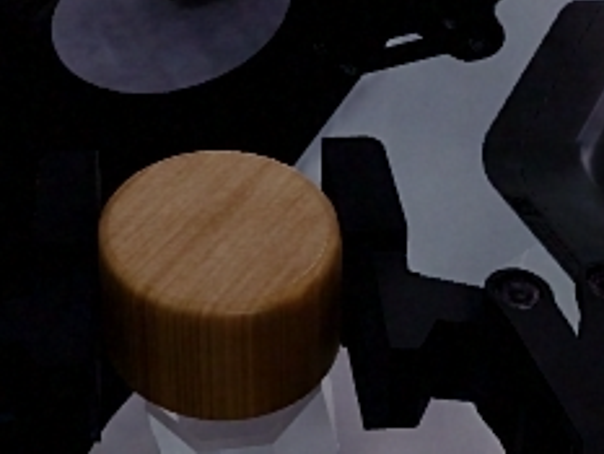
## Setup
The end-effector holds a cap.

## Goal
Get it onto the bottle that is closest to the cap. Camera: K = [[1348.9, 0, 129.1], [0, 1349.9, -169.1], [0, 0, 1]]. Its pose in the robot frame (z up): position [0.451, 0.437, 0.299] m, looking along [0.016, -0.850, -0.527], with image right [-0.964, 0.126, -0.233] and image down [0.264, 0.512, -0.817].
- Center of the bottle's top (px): x=231, y=366
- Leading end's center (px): x=221, y=327
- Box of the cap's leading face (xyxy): [102, 245, 340, 423]
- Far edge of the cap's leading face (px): x=193, y=247
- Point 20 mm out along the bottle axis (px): x=199, y=265
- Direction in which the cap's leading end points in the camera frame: [0.05, 0.91, 0.41]
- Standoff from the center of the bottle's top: 8.3 mm
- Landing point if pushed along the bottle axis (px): x=233, y=367
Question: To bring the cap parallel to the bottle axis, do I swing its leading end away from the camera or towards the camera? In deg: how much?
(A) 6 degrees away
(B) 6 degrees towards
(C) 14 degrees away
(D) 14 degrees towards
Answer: A
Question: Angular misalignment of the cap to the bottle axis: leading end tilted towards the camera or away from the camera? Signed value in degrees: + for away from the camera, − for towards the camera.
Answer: -6
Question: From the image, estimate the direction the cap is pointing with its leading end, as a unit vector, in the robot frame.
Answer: [0.20, 0.12, -0.97]
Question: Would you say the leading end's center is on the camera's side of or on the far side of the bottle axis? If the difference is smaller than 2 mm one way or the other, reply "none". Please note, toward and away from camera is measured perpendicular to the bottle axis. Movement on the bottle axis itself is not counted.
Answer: none
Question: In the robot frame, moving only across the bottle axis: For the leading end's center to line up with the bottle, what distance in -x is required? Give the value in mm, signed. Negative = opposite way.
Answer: -0.3
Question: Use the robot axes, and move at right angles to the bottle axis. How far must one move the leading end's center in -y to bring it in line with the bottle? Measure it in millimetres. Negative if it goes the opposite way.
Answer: 0.3
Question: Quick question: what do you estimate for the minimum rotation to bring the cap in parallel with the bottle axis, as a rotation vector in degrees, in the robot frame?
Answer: [-7, 11, 0]
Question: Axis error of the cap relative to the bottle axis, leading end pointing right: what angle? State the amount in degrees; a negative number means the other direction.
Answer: -12
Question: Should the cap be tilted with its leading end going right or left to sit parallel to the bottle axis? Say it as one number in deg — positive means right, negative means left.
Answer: 12
